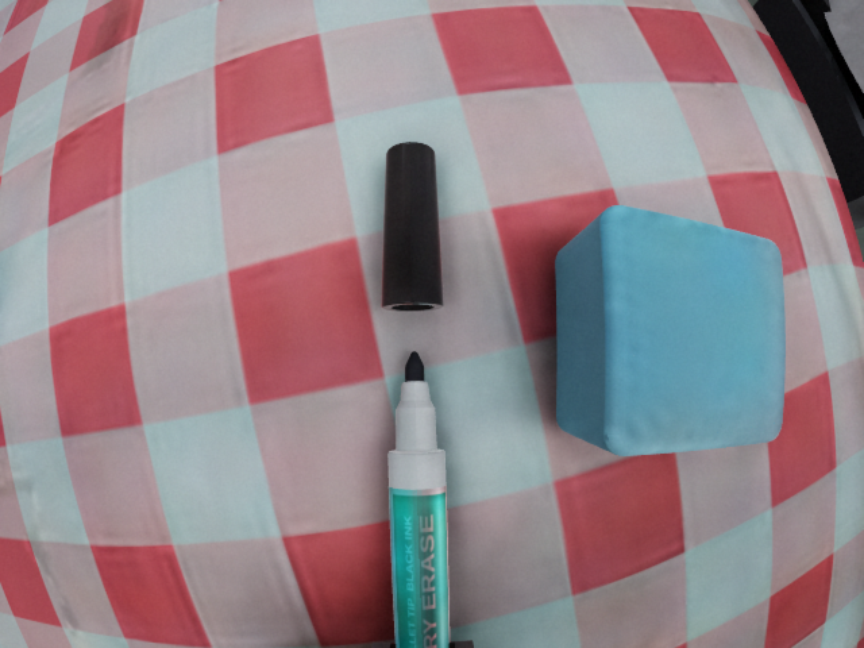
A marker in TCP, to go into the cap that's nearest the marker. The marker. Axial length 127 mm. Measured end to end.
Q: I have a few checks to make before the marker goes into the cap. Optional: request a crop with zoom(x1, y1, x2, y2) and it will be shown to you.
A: zoom(340, 260, 560, 480)
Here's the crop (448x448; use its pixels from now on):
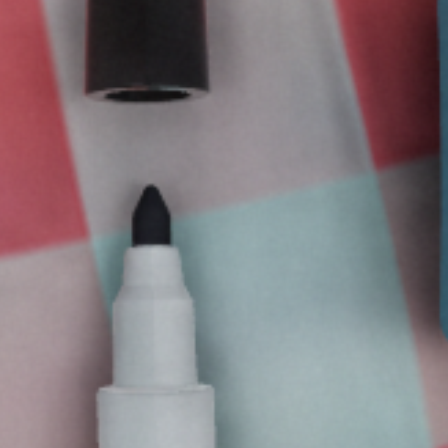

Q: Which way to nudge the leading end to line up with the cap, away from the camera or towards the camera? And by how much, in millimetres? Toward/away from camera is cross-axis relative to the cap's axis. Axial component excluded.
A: Hard to tell from this view: probably between 10.0 mm towards and 1.0 mm away. I'd look again from closer, or from another side.

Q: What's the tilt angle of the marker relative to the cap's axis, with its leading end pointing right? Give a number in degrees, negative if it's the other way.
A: 0

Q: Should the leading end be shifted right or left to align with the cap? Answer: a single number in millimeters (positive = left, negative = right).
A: +0.2

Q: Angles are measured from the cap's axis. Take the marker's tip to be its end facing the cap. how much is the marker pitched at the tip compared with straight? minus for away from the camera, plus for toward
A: -7°

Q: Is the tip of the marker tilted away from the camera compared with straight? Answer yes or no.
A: yes
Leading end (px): [150, 185]
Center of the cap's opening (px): [147, 95]
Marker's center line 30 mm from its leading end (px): [156, 415]
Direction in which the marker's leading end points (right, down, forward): [-0.03, -0.98, 0.22]
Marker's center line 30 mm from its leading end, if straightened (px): [156, 411]
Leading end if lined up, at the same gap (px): [149, 184]
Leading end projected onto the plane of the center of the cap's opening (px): [149, 100]
